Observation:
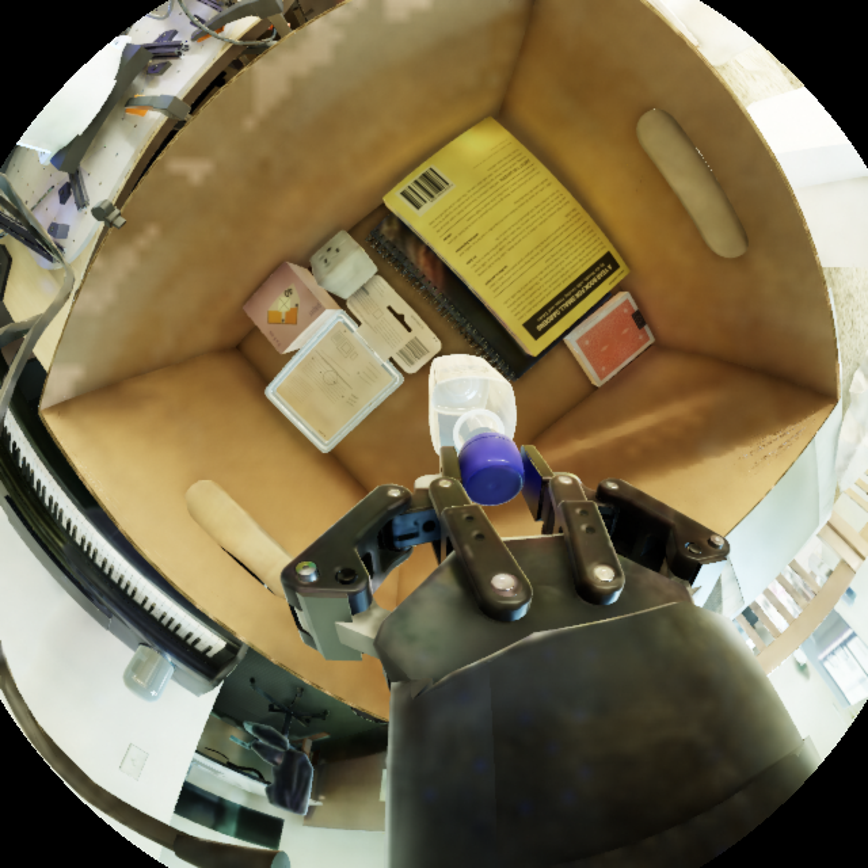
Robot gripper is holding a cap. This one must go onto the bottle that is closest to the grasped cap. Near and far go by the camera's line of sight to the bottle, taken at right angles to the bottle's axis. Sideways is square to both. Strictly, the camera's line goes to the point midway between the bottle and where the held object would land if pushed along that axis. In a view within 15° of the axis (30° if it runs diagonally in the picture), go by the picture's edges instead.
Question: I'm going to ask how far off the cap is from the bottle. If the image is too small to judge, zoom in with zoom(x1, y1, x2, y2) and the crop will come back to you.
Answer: zoom(400, 360, 540, 500)
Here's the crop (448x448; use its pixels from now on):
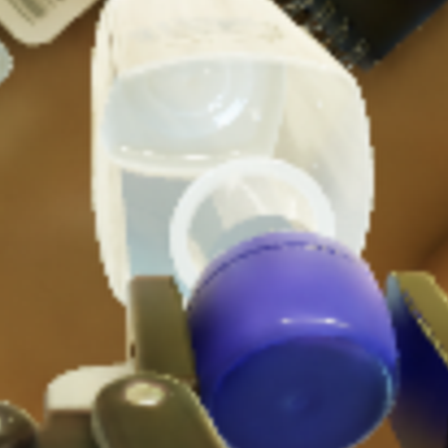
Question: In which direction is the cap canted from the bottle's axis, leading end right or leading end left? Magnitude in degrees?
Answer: 6° right
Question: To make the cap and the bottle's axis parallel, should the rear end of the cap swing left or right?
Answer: right
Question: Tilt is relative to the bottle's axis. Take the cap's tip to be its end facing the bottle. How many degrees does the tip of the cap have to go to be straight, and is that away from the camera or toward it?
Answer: 14°, away from the camera
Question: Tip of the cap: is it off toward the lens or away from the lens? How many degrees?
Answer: Toward the lens, 14°
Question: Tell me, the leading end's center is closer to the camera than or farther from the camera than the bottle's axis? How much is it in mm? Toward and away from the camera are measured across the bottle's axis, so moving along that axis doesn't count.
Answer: 7.7 mm closer
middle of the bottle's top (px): (266, 272)
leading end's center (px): (281, 305)
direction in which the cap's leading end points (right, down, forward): [-0.01, -0.58, 0.82]
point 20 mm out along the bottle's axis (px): (283, 317)
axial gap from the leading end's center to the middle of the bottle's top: 31.5 mm
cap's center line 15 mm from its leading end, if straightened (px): (297, 347)
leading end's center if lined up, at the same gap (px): (294, 346)
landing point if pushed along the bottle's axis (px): (254, 235)
